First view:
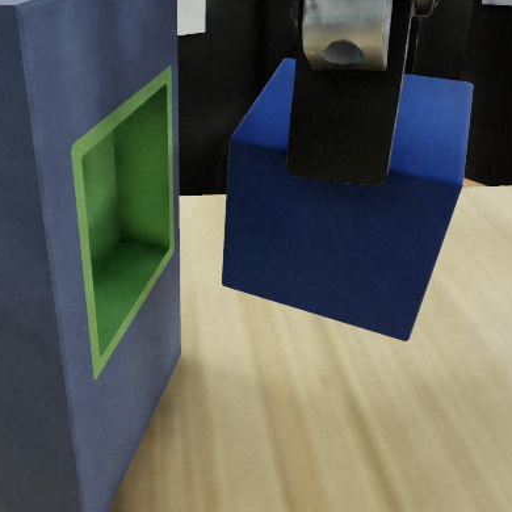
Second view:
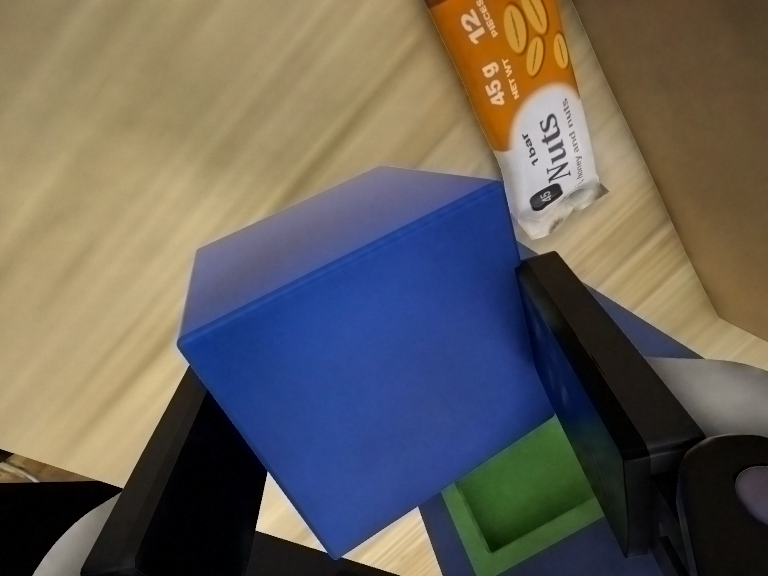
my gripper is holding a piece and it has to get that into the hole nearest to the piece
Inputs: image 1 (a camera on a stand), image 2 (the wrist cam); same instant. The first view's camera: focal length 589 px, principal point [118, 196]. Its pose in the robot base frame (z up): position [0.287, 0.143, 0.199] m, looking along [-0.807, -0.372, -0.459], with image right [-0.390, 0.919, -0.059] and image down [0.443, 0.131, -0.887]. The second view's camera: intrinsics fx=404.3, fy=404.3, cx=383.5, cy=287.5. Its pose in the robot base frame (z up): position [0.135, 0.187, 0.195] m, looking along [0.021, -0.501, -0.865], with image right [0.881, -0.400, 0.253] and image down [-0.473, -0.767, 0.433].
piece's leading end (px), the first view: [252, 170]
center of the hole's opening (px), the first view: [135, 212]
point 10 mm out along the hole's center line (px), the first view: [170, 217]
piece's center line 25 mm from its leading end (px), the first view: [339, 188]
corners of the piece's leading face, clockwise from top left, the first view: [284, 56], [269, 192], [220, 287], [228, 138]
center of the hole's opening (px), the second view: [528, 407]
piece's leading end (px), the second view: [400, 409]
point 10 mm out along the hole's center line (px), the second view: [520, 384]
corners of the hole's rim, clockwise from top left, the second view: [410, 389], [554, 312], [708, 434], [487, 555]
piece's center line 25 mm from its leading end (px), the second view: [363, 329]
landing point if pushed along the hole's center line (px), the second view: [435, 465]
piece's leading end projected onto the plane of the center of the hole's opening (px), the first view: [171, 160]

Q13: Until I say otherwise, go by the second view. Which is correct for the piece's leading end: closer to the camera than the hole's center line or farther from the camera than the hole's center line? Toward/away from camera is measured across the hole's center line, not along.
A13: closer

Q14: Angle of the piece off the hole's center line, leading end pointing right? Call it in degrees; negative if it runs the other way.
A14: -4

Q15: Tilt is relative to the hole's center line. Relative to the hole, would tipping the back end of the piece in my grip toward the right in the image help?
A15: No

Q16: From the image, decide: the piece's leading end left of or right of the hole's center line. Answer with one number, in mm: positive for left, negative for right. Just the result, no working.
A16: 30.6

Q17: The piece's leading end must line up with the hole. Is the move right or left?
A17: right

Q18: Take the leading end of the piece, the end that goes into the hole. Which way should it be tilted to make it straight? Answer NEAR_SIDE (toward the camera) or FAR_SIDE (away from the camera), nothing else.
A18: FAR_SIDE

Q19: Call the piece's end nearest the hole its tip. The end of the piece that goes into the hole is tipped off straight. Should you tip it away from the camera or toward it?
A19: away

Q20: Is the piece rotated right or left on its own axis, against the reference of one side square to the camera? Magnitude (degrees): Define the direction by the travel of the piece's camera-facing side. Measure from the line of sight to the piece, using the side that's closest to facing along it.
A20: 7° right

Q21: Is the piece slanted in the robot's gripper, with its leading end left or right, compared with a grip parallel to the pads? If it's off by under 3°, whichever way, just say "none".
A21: none

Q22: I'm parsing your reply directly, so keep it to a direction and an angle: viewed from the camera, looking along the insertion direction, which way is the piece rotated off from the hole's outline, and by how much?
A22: counterclockwise 9°

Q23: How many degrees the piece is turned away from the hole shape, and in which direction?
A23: 9° counterclockwise

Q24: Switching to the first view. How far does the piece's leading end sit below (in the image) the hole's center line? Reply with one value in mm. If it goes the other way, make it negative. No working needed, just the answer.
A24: -16.3

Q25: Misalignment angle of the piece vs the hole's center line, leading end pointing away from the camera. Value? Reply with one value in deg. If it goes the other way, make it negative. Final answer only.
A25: 2

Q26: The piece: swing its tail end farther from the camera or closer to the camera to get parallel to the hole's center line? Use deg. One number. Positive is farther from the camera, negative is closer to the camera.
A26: 2

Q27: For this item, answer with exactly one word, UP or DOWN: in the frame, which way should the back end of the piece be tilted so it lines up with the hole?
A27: UP
